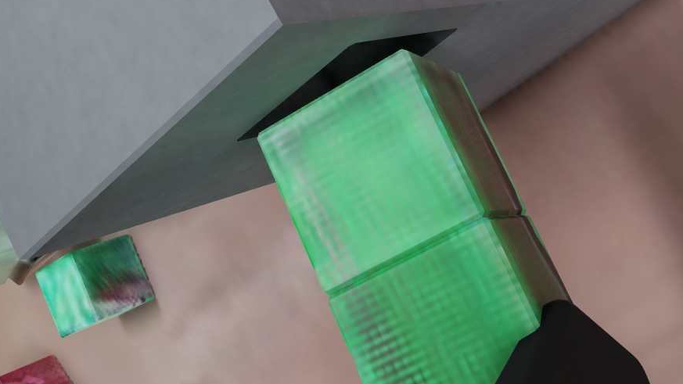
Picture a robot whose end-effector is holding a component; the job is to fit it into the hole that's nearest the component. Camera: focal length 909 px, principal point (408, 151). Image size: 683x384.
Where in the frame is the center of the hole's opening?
(349, 83)

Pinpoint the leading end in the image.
(362, 100)

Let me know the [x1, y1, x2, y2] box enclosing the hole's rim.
[234, 27, 459, 142]

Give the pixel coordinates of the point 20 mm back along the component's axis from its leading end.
(433, 252)

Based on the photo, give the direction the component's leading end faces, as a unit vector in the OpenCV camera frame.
[-0.42, -0.89, 0.20]

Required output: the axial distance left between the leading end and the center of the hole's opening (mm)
2.8

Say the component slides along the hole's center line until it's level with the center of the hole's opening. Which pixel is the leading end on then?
(351, 80)

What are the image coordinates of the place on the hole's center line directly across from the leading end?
(360, 103)

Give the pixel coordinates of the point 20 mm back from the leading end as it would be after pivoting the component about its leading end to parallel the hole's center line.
(443, 248)

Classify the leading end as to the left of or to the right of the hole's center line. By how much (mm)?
0.4 mm right

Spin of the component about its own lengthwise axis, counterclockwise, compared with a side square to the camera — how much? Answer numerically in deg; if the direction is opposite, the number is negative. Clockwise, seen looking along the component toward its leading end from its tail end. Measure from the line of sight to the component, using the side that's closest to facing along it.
18

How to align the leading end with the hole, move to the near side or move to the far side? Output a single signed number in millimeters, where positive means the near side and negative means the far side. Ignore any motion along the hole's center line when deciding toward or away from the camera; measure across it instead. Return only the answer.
-0.9

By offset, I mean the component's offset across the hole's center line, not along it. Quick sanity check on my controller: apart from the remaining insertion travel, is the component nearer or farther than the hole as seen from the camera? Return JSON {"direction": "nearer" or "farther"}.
{"direction": "nearer"}

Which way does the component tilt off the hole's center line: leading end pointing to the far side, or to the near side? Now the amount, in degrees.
4 deg to the far side

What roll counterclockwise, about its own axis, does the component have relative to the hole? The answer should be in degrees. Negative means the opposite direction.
-19

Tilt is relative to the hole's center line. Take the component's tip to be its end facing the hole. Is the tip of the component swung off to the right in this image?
Yes.

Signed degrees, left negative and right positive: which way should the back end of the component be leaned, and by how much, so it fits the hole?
+4°
